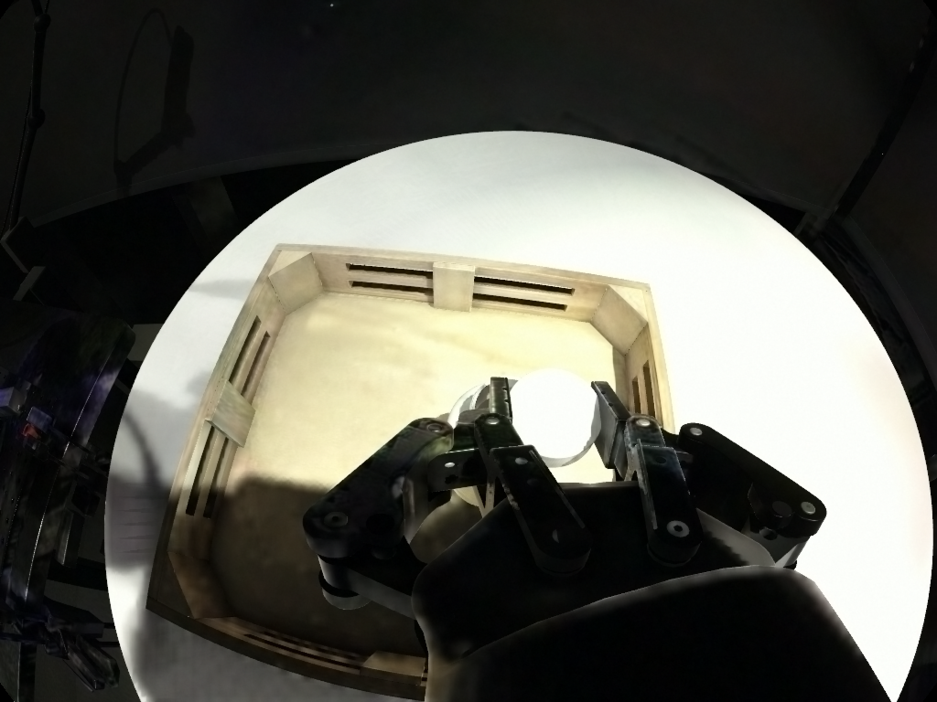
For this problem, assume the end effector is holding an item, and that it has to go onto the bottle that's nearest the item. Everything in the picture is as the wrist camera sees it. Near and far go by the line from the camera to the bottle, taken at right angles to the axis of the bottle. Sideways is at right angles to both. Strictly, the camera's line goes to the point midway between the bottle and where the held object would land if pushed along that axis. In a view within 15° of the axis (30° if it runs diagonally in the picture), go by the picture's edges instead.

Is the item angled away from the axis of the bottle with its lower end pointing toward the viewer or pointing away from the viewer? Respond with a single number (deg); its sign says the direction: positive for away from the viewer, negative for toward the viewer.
-1

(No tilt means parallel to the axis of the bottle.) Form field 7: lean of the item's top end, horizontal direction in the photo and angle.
Left, 3°

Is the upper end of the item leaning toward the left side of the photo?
Yes

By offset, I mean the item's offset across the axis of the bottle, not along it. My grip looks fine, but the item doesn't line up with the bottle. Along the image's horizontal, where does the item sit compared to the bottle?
To the right of it.

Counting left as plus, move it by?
17.4 mm

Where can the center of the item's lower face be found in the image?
(550, 422)

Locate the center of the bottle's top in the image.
(511, 410)

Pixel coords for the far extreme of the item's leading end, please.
(566, 385)

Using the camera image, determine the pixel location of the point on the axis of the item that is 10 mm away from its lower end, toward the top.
(554, 412)

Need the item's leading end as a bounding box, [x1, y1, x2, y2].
[502, 380, 595, 467]

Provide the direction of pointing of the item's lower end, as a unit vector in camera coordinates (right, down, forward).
[0.00, 0.57, 0.82]

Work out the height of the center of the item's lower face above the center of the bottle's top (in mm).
6.8 mm

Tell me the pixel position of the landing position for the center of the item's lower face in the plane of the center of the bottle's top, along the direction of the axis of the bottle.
(546, 428)
